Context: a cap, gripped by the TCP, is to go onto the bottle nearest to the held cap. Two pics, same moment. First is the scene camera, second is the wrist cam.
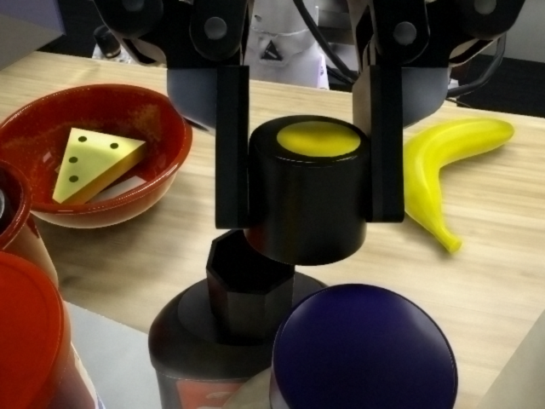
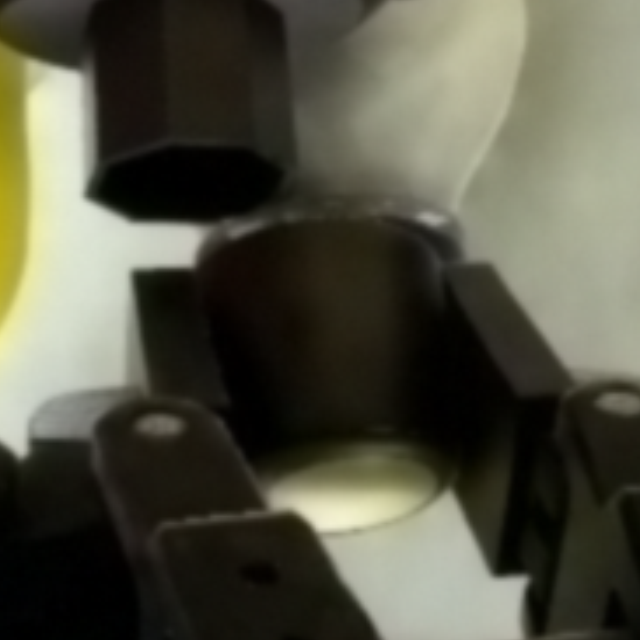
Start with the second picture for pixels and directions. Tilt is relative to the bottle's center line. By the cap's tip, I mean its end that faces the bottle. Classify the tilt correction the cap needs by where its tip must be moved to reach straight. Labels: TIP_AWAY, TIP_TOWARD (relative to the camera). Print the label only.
TIP_TOWARD

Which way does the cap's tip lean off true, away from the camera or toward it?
Away

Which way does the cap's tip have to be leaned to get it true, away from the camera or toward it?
Toward

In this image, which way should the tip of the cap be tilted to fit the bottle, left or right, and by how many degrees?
Right, 2 degrees

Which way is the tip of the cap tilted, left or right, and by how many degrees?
Left, 2 degrees

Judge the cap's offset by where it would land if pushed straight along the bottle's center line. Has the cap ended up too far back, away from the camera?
Yes

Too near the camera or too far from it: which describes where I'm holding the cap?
Too far from it.

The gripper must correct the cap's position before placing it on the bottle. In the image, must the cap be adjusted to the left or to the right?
To the left
